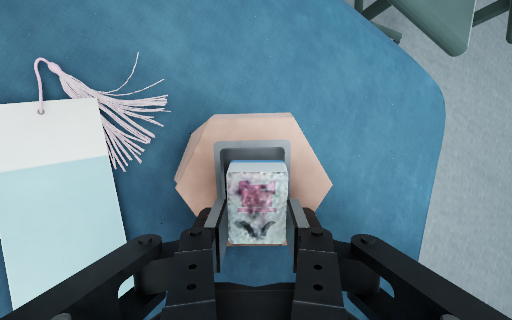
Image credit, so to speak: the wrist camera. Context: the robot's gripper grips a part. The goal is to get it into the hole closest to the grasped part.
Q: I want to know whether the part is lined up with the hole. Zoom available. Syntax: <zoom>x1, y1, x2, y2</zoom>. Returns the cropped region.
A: <zoom>150, 90, 310, 250</zoom>
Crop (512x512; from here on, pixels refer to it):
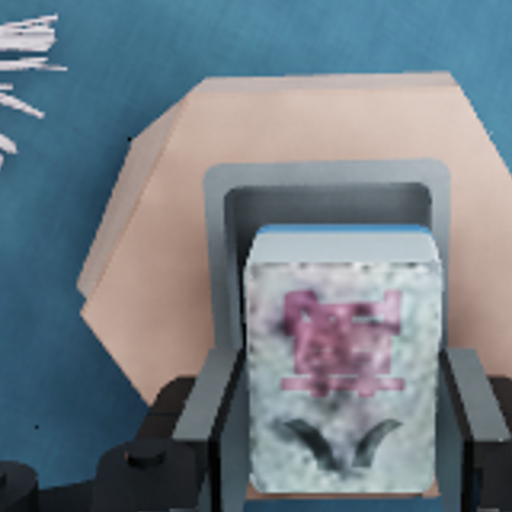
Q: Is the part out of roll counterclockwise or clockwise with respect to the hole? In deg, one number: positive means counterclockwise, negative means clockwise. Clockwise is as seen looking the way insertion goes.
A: -2
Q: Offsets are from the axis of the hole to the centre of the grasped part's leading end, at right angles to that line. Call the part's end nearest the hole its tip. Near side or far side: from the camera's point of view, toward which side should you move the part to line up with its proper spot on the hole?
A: Near side
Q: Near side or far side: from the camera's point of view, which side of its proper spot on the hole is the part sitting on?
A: Far side
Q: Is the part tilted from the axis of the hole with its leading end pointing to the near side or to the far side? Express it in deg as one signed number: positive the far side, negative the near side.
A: 0
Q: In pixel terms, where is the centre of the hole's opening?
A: [330, 310]
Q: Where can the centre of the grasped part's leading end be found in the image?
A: [343, 332]
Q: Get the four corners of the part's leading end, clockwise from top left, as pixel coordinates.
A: [255, 223], [432, 223], [425, 434], [261, 434]
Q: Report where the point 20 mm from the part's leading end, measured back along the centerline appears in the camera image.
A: [343, 380]
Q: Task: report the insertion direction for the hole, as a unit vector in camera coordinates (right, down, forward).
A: [0.02, -0.29, 0.96]
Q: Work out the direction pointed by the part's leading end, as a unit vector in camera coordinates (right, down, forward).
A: [0.01, -0.28, 0.96]
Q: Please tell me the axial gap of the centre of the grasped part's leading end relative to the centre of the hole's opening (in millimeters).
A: 0.3 mm
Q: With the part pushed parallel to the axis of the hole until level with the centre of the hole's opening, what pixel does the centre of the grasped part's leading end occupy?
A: [343, 332]
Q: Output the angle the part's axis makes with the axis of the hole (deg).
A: 1°
